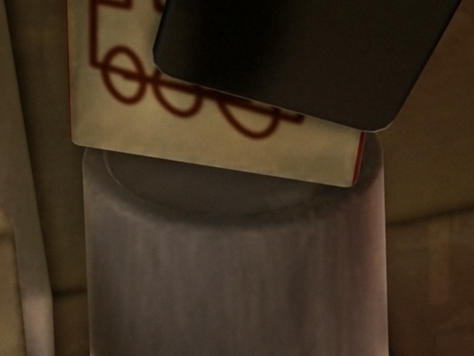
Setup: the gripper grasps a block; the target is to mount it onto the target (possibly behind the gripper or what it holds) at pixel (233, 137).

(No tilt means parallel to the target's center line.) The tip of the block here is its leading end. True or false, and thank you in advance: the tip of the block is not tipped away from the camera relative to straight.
False
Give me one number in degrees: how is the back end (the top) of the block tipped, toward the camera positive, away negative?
+2°
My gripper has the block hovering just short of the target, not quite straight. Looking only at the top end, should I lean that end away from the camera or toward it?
Away from the camera.
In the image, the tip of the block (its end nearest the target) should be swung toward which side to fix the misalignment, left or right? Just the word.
right
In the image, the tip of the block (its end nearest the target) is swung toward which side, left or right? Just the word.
left
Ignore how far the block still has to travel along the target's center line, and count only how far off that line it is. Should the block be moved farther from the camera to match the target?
Yes
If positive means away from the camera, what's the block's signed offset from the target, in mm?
-1.5 mm
